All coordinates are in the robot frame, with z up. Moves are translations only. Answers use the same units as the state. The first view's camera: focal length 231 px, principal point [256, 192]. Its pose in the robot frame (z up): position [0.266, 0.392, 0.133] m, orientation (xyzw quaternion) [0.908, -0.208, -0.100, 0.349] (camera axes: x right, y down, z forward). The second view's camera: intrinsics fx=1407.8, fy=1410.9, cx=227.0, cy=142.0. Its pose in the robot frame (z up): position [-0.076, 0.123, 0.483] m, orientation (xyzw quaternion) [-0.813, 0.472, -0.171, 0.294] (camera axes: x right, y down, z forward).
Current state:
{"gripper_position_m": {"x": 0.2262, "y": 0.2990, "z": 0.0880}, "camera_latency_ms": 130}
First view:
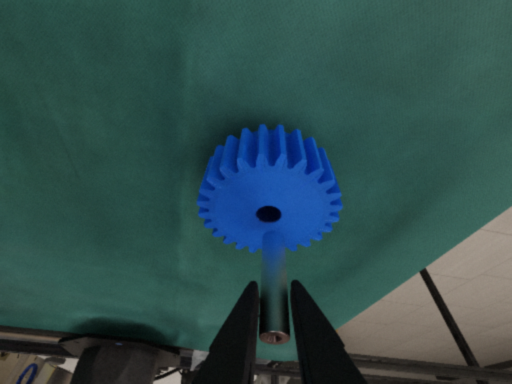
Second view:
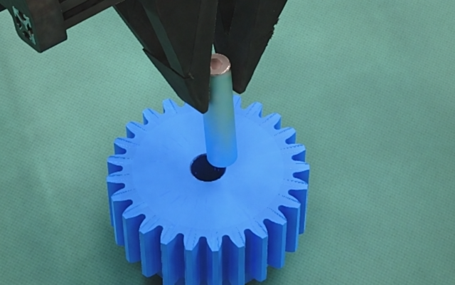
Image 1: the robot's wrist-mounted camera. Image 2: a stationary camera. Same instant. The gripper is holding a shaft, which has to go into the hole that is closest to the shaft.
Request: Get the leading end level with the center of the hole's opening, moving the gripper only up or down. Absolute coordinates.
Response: {"x": 0.2262, "y": 0.2990, "z": 0.0771}
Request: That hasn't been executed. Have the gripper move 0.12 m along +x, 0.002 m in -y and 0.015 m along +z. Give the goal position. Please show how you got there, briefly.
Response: Now at {"x": 0.2262, "y": 0.2990, "z": 0.0880}
Move by {"x": 0.1200, "y": -0.0020, "z": 0.0150}
x: 0.2262 + 0.1200 = 0.3462
y: 0.2990 - 0.0020 = 0.2970
z: 0.0880 + 0.0150 = 0.1030
=> {"x": 0.3462, "y": 0.2970, "z": 0.1030}
